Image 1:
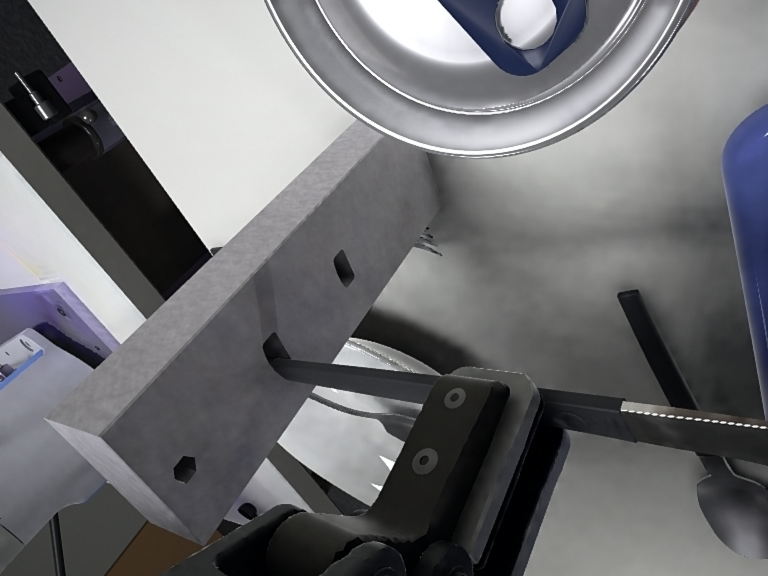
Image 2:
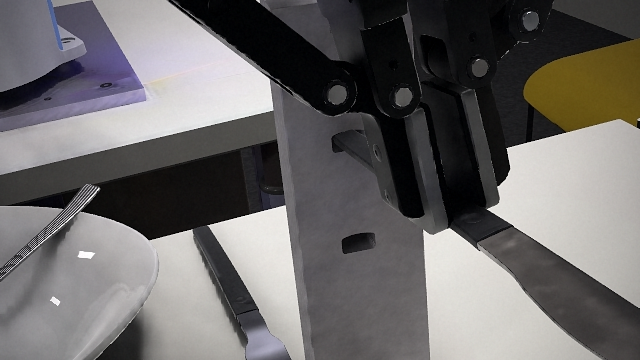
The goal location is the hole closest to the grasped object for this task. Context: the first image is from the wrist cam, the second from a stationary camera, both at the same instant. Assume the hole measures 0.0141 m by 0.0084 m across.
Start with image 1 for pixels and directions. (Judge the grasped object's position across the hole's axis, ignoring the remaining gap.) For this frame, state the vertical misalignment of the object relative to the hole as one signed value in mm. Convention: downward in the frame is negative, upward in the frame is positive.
-4.5 mm
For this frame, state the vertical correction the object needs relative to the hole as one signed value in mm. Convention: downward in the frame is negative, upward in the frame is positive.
+4.5 mm
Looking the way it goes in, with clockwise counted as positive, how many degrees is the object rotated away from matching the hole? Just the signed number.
-9.0
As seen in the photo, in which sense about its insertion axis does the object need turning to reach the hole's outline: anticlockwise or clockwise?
clockwise
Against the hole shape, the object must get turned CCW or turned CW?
CW
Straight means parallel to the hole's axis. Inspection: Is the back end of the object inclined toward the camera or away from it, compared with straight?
The back end is inclined 9.6° toward the camera.
